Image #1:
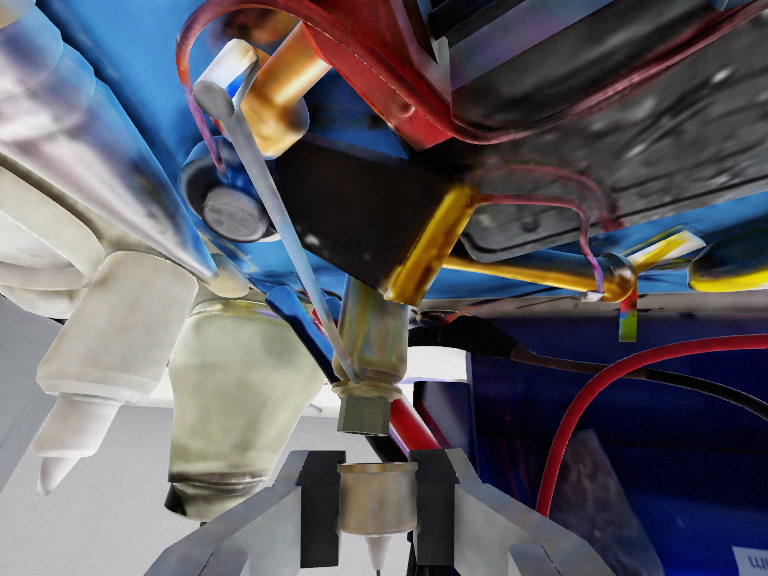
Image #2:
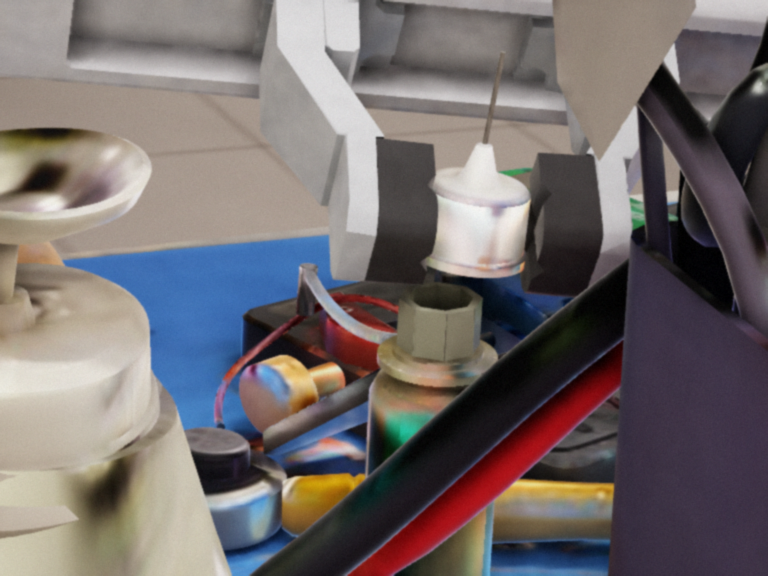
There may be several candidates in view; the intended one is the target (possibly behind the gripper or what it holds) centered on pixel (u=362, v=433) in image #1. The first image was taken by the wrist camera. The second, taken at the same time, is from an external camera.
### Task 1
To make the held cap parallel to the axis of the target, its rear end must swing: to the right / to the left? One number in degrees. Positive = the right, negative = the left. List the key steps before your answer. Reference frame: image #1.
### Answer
Leading end at (377, 463)
20 mm back along its center line: (378, 573)
If it were straight, that would be at (369, 572)
The difference has a component of 8.6 px to the right
At about 4.71 px/mm, that's 8.6 / 4.71 = 1.8 mm
Its rear end leans asin(1.8 / 20) = 5° that way, so its leading end points to the left
Final answer: -5
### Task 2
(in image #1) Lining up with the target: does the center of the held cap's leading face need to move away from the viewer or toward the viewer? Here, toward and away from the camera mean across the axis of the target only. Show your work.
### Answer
Image #1: leading end at (377, 463), target at (362, 433)
Image #2: leading end at (467, 255), target at (440, 297)
Let g be the gap along the axis, d the offset away from image #1's camera, and s the offset to the right in image #1
s ≈ 4.4 mm
In image #1 it looks 6.2 mm out along the axis: 1.0 g + 0.05 d = 6.2
In image #2 it looks 7.2 mm out along the axis: 0.92 g - 0.38 d + 0.06 s = 7.2
Solving: g = 6.3 mm, d = -2.9 mm
Final answer: away
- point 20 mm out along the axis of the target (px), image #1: (353, 529)
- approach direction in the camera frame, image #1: [0.07, -0.87, 0.49]
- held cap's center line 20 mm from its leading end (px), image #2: (485, 140)
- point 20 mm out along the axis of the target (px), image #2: (447, 183)
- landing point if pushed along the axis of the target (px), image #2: (464, 291)
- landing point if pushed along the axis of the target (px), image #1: (379, 434)
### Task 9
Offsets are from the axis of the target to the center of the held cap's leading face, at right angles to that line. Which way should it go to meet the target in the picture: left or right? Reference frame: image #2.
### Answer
Left
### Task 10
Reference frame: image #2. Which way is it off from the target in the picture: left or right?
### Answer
Right
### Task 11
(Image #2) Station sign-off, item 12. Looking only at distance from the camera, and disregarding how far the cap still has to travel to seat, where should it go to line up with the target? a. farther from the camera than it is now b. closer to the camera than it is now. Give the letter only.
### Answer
b
